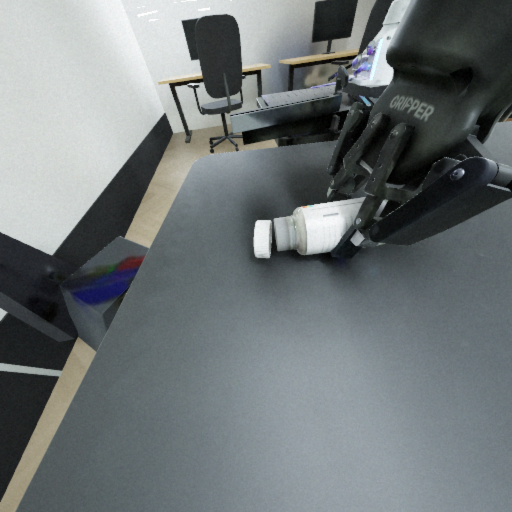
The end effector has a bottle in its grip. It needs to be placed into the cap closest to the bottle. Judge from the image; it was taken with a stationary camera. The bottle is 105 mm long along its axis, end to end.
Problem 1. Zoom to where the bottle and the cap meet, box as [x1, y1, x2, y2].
[250, 170, 370, 290]
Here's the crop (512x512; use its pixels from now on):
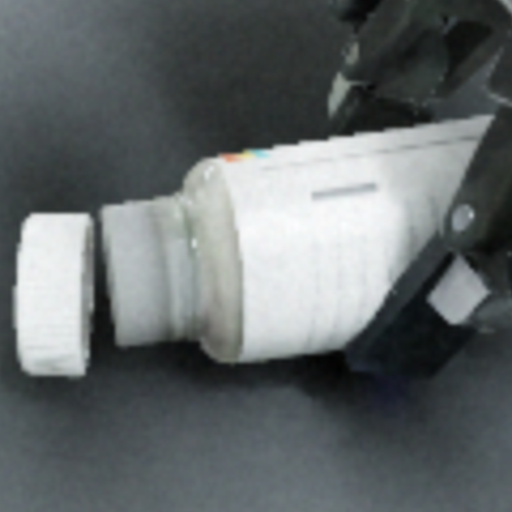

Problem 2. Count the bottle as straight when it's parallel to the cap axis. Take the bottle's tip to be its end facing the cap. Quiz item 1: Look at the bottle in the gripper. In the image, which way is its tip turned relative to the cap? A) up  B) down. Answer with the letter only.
B

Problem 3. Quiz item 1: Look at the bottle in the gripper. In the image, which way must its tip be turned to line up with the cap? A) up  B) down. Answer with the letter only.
A

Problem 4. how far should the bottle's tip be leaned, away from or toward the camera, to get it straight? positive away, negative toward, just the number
+5°

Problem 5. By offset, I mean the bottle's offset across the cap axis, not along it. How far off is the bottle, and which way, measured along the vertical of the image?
5 mm toward the top

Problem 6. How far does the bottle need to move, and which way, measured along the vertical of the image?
5 mm toward the bottom
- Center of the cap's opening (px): (86, 296)
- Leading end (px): (110, 278)
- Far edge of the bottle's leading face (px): (107, 279)
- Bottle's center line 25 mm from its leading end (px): (211, 263)
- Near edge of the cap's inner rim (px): (80, 296)
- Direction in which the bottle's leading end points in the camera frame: [-0.99, 0.13, 0.08]
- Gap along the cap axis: 6 mm
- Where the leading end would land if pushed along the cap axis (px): (88, 277)
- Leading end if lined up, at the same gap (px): (109, 296)
